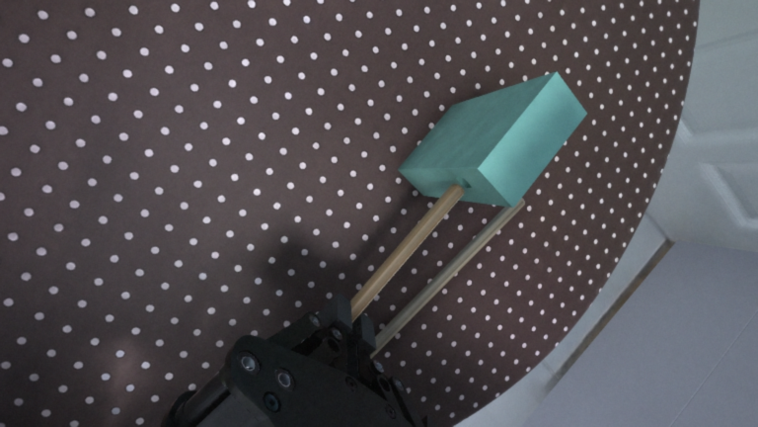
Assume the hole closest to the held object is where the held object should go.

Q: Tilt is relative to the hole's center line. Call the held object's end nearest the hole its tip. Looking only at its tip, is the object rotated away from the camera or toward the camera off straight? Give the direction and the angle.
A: Toward the camera, 4°
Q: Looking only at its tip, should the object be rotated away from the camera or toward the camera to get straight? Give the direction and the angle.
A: Away from the camera, 4°
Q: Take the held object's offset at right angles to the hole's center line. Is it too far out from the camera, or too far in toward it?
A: Too far out from the camera, 2 mm.
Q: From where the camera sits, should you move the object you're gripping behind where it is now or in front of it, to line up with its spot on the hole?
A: In front
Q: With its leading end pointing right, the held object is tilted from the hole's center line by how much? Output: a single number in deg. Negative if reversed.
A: +2
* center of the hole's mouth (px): (463,182)
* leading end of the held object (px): (459,186)
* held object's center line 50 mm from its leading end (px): (382,276)
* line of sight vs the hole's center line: 71°
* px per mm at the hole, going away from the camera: 0.8
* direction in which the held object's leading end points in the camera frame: [0.66, -0.75, 0.07]
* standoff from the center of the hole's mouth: 2 mm
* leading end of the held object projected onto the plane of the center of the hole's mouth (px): (462,183)
